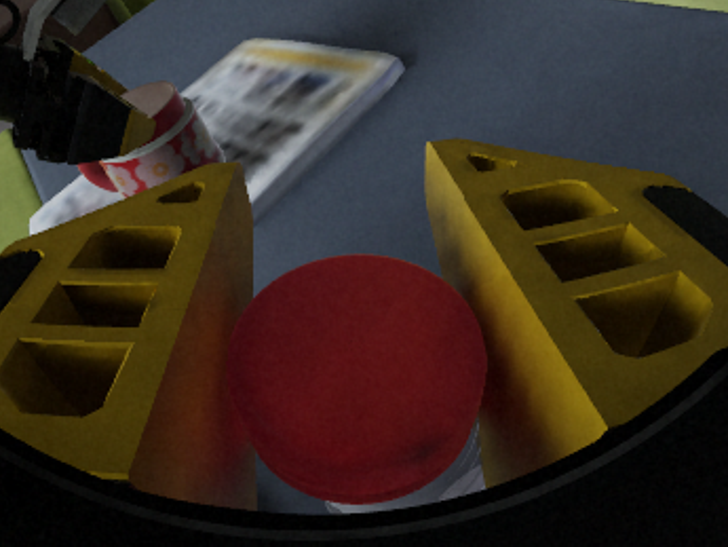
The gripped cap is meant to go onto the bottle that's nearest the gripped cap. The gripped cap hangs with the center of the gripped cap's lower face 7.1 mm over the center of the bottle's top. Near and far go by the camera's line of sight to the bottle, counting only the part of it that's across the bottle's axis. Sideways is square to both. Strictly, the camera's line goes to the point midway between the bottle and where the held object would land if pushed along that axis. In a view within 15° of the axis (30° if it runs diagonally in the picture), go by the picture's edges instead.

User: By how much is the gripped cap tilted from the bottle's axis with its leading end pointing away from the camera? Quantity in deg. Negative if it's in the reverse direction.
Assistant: 18.2

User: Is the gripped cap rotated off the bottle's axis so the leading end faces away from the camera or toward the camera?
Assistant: Away

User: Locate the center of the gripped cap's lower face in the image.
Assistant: [359, 402]

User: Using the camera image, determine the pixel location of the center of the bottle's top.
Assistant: [381, 421]

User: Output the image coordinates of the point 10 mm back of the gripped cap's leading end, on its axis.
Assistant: [356, 371]

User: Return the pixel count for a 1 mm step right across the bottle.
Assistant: 6.9

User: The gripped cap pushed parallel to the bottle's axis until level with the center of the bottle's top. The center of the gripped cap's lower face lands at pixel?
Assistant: [380, 422]

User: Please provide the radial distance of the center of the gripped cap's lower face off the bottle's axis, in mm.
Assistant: 0.1
